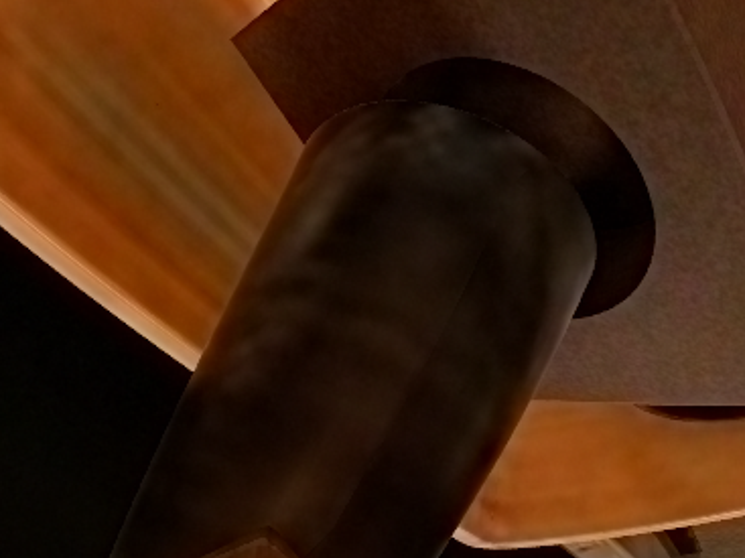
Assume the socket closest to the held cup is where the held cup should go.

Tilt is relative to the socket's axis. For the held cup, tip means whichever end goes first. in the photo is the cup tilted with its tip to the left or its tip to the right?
left
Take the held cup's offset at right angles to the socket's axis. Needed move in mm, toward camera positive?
8.9 mm
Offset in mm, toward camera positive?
-8.9 mm
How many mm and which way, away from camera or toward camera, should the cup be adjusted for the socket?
8.9 mm toward the camera.
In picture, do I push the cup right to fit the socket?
Yes
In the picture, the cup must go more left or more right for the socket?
More right
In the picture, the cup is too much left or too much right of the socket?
Too much left
